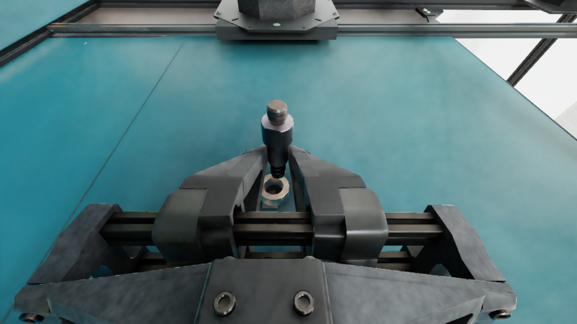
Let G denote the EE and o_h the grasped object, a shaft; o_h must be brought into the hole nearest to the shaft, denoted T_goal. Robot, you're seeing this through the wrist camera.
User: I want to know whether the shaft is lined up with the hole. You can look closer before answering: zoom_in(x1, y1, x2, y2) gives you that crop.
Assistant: zoom_in(230, 120, 330, 220)
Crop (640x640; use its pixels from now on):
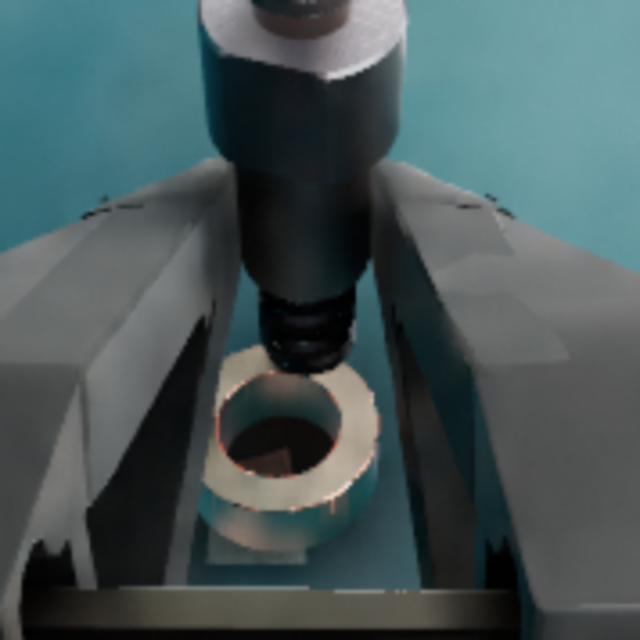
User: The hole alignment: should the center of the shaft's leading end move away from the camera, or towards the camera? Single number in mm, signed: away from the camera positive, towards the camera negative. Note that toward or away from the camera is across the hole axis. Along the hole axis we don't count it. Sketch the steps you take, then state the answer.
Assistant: Lower end at [308, 344], hole at [279, 423]
Gap along the axis ≈ 5.5 mm
Pushed straight in, it lands at [309, 370]
Its miss has a component of 51.5 px away from the camera
Scale that way ≈ 6.55 px/mm
Offset = 51.5 / 6.55 = 7.9 mm
=> -7.9
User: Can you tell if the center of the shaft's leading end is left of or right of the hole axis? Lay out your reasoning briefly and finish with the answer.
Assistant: Lower end at [308, 344], hole at [279, 423]
Gap along the axis ≈ 5.5 mm
Pushed straight in, it lands at [309, 370]
Its miss has a component of 33.7 px right
Scale that way ≈ 7.9 px/mm
Offset = 33.7 / 7.9 = 4.3 mm
=> right
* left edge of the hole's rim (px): [217, 427]
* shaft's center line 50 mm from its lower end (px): [303, 47]
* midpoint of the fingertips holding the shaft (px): [306, 193]
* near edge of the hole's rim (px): [281, 477]
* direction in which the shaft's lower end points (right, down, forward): [-0.03, 0.62, 0.78]
